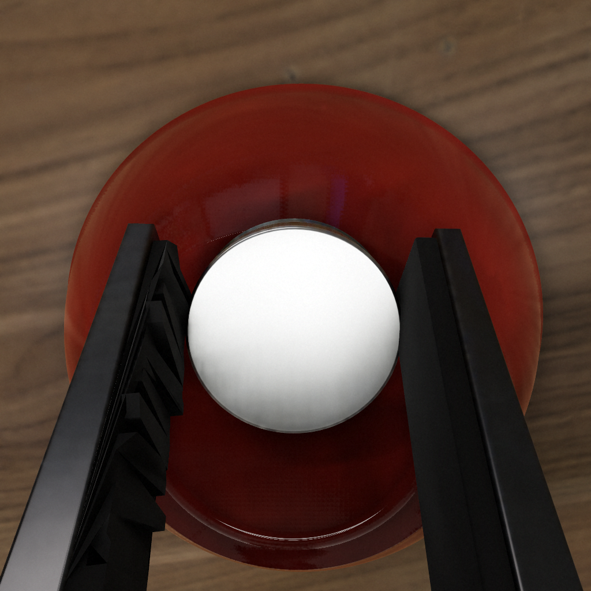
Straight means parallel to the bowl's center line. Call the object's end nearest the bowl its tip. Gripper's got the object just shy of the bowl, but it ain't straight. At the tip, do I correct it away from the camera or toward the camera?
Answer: Toward
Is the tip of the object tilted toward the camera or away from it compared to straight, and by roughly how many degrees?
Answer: Away from the camera, 2°
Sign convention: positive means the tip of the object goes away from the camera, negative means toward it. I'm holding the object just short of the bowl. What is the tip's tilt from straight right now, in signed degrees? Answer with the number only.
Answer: 2
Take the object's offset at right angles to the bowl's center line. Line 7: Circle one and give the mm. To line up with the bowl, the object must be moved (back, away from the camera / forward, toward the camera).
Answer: Back, away from the camera, 26 mm
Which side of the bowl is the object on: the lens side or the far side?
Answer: the lens side
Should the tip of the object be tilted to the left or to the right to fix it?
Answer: The tip should be tilted to the right.
